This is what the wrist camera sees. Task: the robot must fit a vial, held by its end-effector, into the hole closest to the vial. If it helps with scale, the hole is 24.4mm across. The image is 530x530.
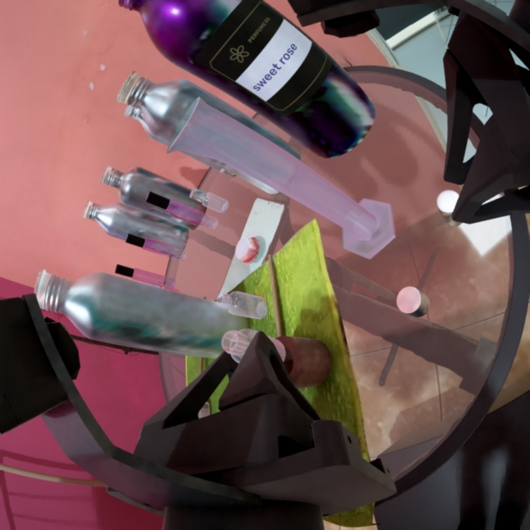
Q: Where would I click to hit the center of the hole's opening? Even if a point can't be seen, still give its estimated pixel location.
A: (280, 362)

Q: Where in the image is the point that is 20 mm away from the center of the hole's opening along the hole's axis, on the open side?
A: (259, 362)

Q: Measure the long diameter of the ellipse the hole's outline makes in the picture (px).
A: 33

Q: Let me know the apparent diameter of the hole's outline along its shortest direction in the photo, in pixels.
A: 23

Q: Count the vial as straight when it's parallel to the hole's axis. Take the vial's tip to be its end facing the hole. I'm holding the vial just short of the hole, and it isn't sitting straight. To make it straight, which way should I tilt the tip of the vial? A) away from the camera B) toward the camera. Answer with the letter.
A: B

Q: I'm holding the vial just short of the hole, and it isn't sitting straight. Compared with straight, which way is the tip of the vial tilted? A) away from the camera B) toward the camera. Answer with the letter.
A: A

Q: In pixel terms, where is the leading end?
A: (272, 355)

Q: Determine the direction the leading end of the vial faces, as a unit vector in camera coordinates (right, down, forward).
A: [0.48, 0.43, 0.76]

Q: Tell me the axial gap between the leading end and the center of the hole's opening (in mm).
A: 6.7

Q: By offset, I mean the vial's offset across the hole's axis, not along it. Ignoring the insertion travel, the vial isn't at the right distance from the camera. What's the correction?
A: Bring it closer to the camera.

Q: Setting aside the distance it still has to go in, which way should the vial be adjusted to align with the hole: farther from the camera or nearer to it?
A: Nearer

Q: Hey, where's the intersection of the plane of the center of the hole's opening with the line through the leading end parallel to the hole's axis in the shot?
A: (278, 355)

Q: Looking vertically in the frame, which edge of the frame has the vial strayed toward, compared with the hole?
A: The top edge

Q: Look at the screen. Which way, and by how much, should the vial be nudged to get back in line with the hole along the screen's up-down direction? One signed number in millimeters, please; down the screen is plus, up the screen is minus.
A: +5.5 mm

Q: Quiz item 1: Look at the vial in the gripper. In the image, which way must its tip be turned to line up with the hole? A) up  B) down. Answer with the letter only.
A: A

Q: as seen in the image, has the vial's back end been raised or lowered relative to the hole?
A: it's been raised.
